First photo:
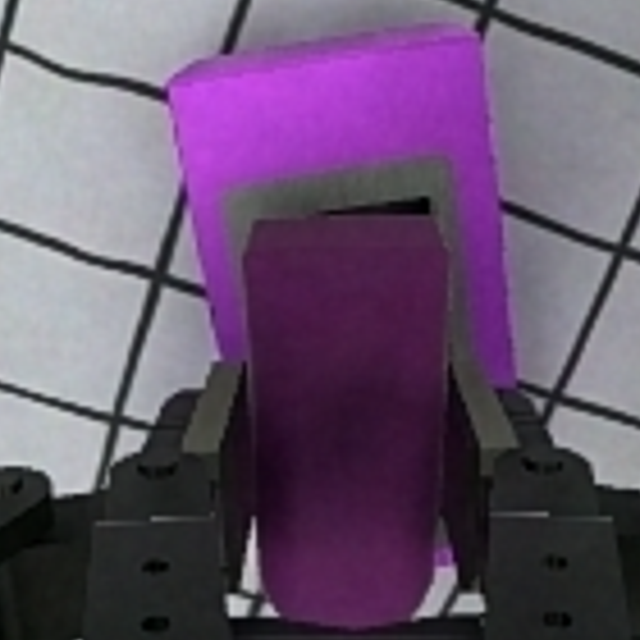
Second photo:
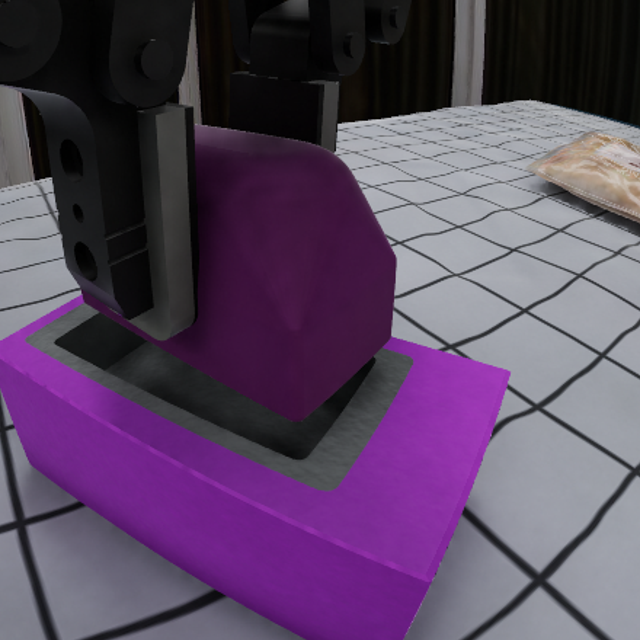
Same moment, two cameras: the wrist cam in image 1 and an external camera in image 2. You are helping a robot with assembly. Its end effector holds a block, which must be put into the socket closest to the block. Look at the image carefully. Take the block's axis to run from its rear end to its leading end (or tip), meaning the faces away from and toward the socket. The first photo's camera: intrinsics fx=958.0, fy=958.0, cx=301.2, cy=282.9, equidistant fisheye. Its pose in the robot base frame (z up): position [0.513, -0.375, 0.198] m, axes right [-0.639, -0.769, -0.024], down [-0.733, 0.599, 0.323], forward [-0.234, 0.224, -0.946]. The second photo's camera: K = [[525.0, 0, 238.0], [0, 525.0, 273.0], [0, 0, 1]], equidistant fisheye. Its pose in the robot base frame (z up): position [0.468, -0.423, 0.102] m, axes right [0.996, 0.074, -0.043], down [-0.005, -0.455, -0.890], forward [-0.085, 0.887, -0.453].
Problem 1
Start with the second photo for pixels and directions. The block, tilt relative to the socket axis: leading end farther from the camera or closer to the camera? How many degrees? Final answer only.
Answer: Closer, 1 deg
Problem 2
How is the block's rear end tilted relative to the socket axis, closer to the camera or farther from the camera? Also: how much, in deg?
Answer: Farther, 1 deg
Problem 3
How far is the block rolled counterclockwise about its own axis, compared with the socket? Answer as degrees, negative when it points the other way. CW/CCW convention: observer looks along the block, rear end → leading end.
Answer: -8
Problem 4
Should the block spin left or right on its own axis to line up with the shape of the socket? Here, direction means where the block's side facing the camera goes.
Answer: Right
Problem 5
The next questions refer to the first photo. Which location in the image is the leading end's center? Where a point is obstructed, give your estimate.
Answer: (344, 386)
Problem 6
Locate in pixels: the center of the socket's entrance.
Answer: (366, 379)
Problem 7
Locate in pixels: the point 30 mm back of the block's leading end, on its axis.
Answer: (346, 475)
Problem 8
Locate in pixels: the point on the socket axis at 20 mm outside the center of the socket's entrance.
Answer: (370, 430)
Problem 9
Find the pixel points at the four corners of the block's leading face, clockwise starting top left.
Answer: (249, 214), (439, 213), (425, 531), (262, 532)
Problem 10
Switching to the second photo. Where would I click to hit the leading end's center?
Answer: (223, 320)
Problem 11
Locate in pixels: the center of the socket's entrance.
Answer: (205, 352)
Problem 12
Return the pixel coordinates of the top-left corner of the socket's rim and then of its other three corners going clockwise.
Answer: (50, 341), (147, 283), (381, 358), (302, 463)
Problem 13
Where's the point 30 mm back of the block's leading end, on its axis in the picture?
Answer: (213, 177)
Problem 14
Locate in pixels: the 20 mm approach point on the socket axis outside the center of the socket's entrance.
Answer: (197, 266)
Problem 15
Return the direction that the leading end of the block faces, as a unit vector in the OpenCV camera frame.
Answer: [0.05, 0.90, 0.44]
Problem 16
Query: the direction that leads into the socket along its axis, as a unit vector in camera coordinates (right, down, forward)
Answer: [0.04, 0.89, 0.45]
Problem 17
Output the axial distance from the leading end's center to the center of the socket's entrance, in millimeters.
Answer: 7 mm
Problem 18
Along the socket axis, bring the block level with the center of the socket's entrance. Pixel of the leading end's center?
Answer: (225, 347)
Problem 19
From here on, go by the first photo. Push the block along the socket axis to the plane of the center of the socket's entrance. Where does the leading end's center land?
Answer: (343, 370)
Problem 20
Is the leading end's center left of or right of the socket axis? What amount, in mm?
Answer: Left, 4 mm
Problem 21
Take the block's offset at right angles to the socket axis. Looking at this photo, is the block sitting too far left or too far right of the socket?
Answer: It's sitting too far left.
